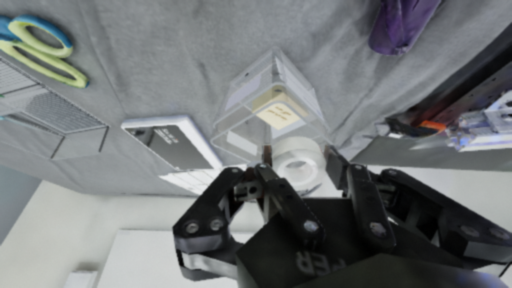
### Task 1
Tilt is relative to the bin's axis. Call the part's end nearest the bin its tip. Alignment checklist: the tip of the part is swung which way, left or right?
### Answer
left
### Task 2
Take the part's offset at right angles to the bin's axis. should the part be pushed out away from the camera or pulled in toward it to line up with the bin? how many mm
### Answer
pushed out away from the camera, 3.4 mm
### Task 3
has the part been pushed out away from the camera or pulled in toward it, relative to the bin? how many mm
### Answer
pulled in toward the camera, 3.4 mm
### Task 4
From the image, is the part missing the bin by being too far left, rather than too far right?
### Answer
No
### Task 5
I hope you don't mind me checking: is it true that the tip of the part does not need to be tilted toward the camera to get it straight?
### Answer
No
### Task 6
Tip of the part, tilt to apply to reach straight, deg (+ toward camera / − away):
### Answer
22°
